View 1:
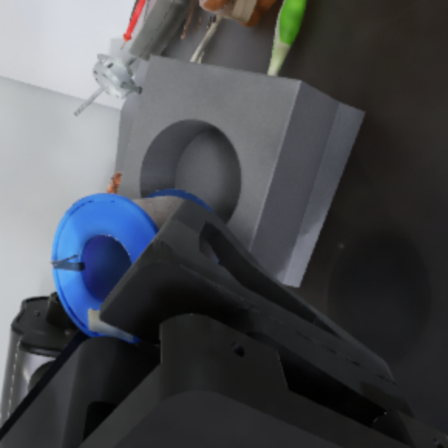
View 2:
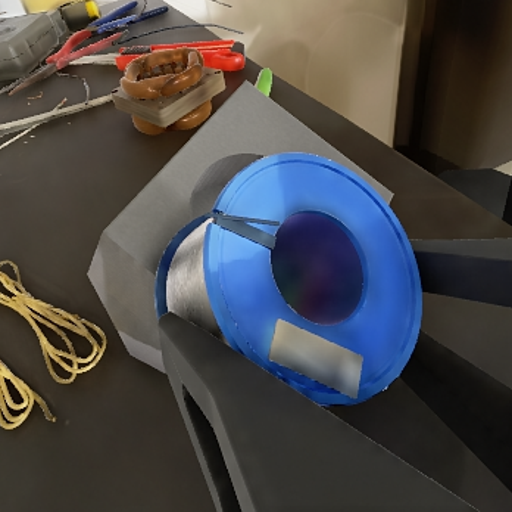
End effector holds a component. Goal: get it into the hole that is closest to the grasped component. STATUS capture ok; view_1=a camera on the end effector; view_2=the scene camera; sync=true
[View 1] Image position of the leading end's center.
[174, 248]

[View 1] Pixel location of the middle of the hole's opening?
[186, 180]

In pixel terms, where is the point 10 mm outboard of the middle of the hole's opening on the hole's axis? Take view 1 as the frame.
[171, 180]

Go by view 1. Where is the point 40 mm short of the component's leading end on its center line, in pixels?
[107, 268]

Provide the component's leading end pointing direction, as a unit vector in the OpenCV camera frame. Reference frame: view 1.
[0.55, -0.05, 0.83]

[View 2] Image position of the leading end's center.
[236, 294]

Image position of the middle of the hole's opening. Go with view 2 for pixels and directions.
[263, 220]

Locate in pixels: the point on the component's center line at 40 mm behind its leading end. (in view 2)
[318, 266]

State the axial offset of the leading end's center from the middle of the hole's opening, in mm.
2.9 mm

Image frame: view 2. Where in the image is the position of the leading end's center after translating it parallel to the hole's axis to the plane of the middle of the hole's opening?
[232, 296]

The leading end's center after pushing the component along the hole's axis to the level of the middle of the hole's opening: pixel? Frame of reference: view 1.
[178, 247]

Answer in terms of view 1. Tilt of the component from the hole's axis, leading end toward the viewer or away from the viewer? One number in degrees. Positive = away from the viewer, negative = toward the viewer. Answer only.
3

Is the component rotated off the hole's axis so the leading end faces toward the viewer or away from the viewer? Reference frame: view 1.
Away

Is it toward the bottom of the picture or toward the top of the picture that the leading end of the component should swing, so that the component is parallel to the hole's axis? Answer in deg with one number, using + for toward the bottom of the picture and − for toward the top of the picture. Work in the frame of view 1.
5

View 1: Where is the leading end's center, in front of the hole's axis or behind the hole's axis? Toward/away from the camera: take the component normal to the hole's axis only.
Behind

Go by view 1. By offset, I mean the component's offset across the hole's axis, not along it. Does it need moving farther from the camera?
No.

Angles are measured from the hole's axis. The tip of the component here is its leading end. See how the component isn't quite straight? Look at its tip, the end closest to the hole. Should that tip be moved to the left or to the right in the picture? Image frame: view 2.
Right

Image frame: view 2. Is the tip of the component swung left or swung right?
It's swung left.
